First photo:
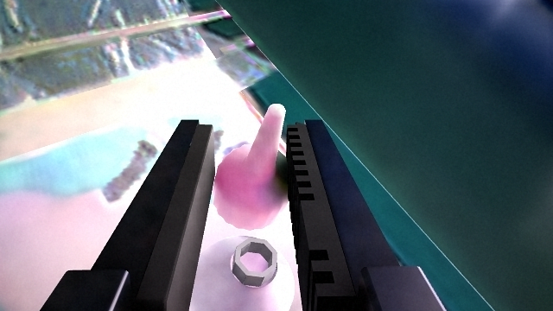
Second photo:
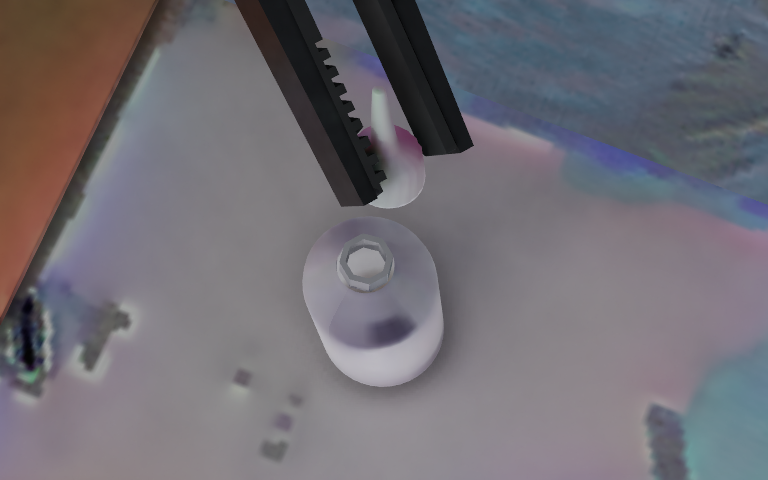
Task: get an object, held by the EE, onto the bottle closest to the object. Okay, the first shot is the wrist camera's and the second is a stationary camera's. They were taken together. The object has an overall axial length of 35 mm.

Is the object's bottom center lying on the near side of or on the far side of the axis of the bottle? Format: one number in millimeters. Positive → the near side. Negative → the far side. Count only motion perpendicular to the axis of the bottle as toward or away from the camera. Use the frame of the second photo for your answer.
-8
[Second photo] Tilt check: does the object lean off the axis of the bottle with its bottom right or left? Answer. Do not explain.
Right
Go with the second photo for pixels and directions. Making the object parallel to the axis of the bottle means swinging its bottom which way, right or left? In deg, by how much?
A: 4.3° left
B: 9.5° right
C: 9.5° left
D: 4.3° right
A
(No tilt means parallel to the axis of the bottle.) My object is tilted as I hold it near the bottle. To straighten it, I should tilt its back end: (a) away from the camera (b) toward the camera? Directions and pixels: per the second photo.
b
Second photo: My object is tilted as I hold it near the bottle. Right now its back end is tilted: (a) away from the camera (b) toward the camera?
a
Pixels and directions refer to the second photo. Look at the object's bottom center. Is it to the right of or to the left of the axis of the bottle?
Right
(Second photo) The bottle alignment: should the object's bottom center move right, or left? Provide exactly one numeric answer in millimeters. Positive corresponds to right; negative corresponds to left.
-4
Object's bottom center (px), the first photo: (249, 196)
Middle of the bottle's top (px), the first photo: (256, 256)
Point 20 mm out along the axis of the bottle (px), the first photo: (270, 219)
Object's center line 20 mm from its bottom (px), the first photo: (261, 153)
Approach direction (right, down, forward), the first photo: [-0.21, 0.63, 0.75]
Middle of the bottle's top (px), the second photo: (366, 258)
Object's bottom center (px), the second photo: (388, 178)
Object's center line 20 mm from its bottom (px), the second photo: (384, 128)
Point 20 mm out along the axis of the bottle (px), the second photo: (367, 231)
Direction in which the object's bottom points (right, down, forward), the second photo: [0.04, 0.49, 0.87]
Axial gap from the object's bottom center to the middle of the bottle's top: 34 mm
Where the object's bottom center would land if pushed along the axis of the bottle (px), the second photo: (384, 229)
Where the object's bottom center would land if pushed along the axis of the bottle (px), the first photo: (228, 267)
